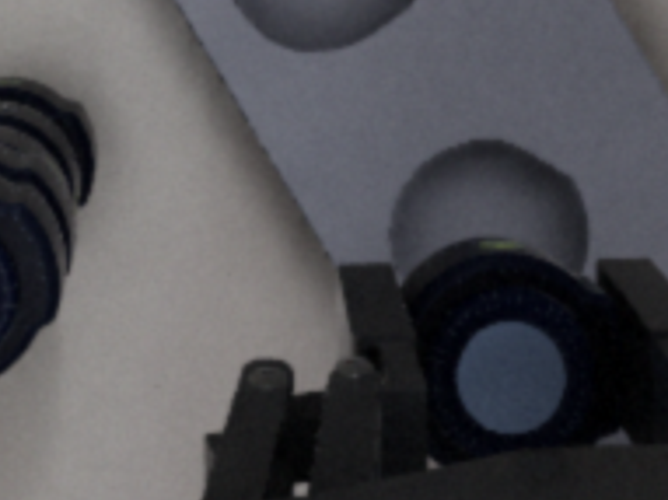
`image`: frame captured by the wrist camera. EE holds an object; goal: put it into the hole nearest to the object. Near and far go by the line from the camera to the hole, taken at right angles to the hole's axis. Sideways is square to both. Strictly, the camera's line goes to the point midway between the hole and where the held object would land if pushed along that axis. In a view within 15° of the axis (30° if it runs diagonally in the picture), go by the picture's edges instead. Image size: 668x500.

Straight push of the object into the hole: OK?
No. Tilt the object's rear end 3 degrees left and 4 degrees to the far side, pivoting on its leading end. Move the object 7.2 mm right and 11.7 mm to the far side. Then slide it straight in.
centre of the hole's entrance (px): [489, 235]
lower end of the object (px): [496, 345]
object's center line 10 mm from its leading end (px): [514, 371]
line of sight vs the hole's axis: 21 degrees
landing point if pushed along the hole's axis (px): [424, 197]
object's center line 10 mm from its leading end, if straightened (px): [512, 378]
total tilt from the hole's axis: 5 degrees
